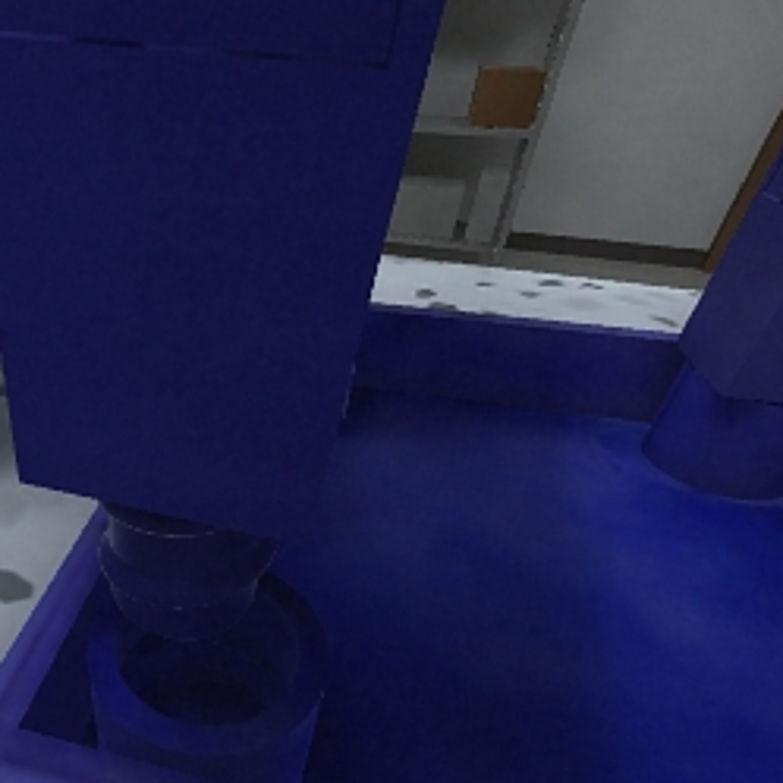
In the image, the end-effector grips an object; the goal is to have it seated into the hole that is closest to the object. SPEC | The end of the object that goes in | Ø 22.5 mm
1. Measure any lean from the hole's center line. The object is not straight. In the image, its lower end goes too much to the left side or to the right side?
left
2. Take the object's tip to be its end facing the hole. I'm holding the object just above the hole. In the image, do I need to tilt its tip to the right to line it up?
Yes
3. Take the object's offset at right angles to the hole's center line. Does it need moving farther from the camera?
No.
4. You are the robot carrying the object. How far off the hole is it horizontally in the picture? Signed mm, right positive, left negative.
-3.6 mm
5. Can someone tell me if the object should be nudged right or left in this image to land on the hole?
It should be nudged right.
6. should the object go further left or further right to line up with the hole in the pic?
further right
